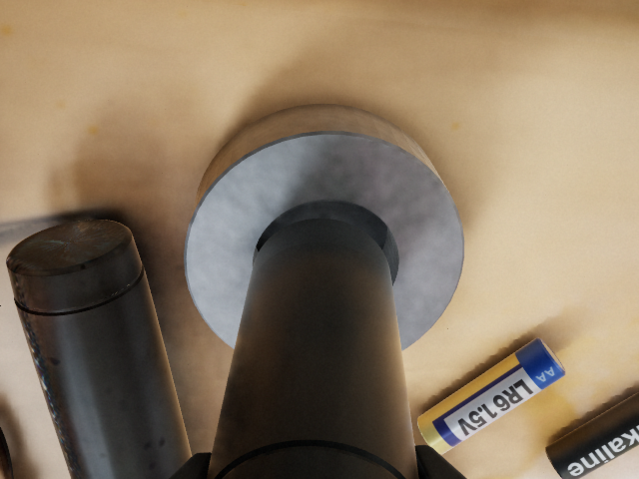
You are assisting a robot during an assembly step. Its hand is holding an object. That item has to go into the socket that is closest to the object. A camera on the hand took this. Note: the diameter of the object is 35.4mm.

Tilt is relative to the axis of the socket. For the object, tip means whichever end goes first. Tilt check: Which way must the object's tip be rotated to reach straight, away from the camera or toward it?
The tip must be rotated 4° toward the camera.
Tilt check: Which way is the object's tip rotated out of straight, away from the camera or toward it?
The tip is rotated 4° away from the camera.
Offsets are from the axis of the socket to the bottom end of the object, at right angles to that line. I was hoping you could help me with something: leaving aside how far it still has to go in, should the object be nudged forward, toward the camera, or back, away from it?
forward
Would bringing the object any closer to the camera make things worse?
No
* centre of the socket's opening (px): (326, 266)
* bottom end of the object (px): (321, 281)
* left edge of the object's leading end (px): (252, 288)
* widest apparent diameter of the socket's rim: 147 px
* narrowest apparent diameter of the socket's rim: 126 px
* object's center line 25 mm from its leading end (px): (318, 336)
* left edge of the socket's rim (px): (253, 276)
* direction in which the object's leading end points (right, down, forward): [0.02, -0.42, 0.91]
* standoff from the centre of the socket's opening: 4 mm
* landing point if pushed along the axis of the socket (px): (320, 272)
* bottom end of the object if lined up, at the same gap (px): (327, 274)
